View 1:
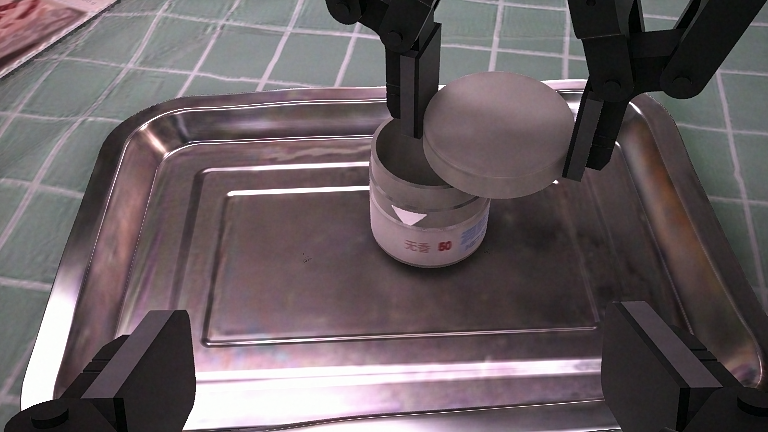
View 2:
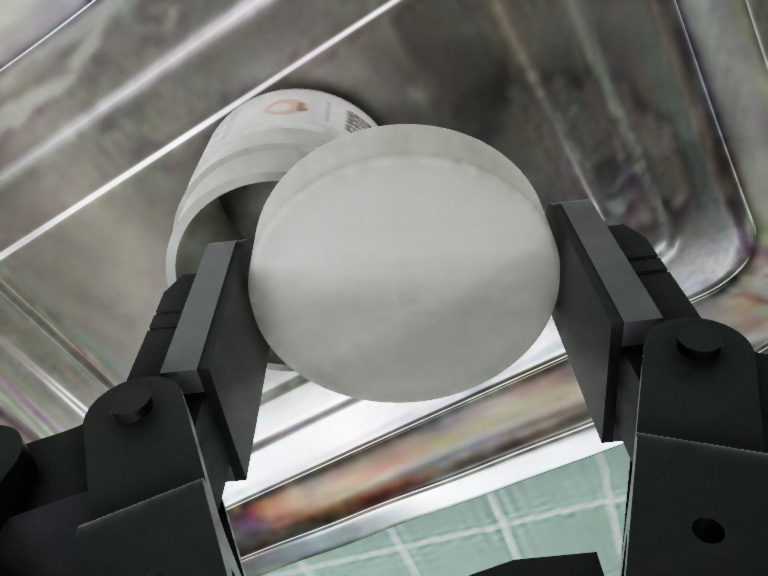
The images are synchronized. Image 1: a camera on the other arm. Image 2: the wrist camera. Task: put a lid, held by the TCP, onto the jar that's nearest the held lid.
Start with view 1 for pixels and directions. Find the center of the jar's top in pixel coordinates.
[432, 145]
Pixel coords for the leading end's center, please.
[496, 142]
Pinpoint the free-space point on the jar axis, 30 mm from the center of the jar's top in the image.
[435, 80]
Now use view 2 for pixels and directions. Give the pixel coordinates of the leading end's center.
[401, 258]
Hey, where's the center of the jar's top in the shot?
[286, 280]
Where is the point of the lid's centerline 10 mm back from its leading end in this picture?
[404, 292]
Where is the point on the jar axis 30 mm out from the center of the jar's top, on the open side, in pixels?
[268, 383]
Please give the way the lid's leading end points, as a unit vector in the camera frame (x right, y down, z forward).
[-0.03, -0.62, 0.79]
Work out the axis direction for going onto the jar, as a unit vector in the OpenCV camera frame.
[-0.02, -0.55, 0.83]
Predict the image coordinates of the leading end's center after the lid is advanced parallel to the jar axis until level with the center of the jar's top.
[400, 245]
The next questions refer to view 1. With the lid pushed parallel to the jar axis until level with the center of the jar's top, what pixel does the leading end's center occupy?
[494, 152]
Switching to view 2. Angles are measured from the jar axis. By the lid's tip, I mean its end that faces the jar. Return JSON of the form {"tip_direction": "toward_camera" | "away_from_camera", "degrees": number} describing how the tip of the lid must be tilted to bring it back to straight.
{"tip_direction": "away_from_camera", "degrees": 4}
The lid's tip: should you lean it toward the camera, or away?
away
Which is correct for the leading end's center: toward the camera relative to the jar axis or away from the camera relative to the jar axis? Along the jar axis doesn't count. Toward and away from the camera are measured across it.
Toward
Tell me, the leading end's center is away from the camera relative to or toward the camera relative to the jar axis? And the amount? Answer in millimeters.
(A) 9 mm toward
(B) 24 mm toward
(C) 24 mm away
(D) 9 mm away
A
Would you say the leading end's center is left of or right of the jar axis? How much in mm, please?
Right, 21 mm
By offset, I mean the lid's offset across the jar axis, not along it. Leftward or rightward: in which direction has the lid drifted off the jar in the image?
Rightward
